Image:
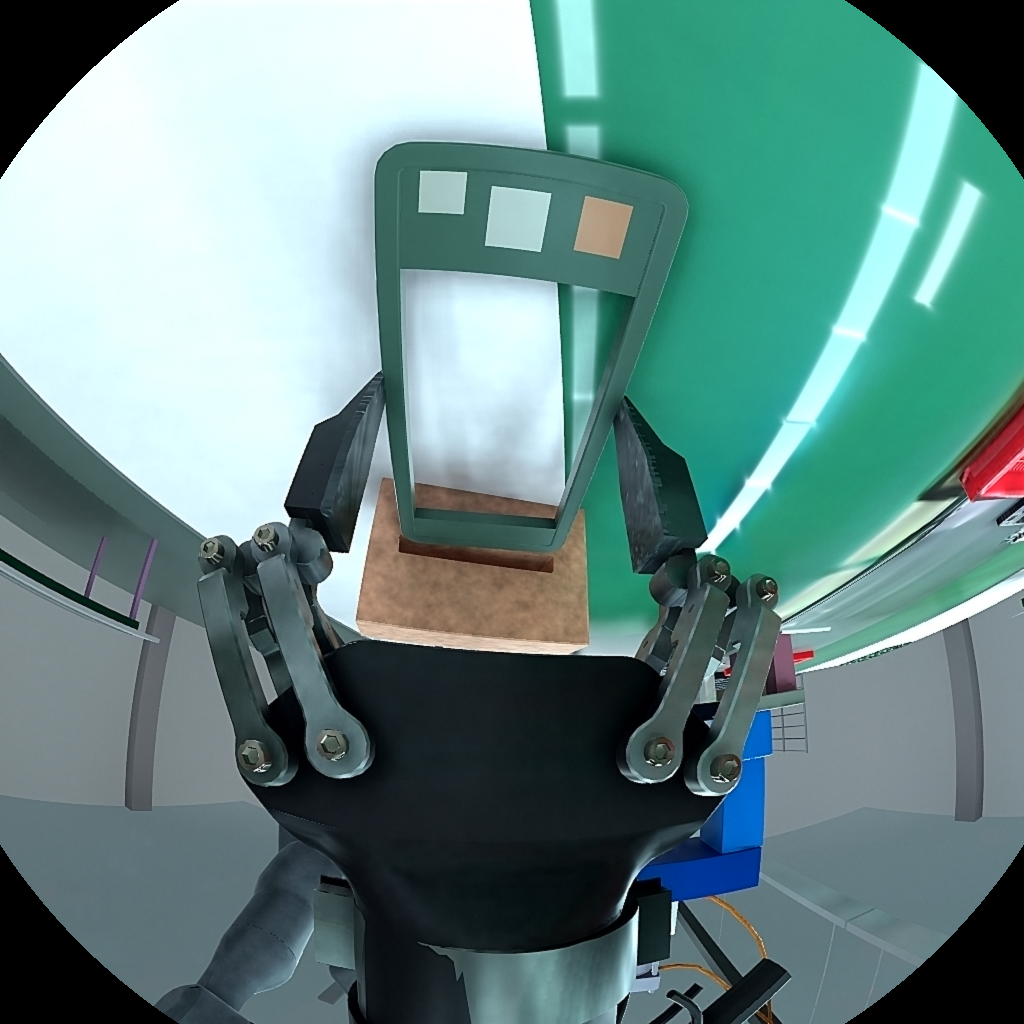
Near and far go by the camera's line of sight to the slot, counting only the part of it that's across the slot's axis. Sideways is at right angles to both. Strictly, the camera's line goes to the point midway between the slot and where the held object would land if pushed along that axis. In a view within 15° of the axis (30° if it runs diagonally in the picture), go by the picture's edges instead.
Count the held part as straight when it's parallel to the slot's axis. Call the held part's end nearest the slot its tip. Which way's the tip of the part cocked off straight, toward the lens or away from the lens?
Toward

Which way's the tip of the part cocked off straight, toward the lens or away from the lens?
Toward

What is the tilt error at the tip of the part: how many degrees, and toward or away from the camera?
5.2° toward the camera

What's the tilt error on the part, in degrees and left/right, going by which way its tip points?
10.6° right

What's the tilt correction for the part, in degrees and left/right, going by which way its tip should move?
10.6° left

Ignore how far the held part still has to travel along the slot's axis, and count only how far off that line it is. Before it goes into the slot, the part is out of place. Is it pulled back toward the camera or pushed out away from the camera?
Pushed out

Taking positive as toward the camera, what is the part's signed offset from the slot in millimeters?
-3.7 mm
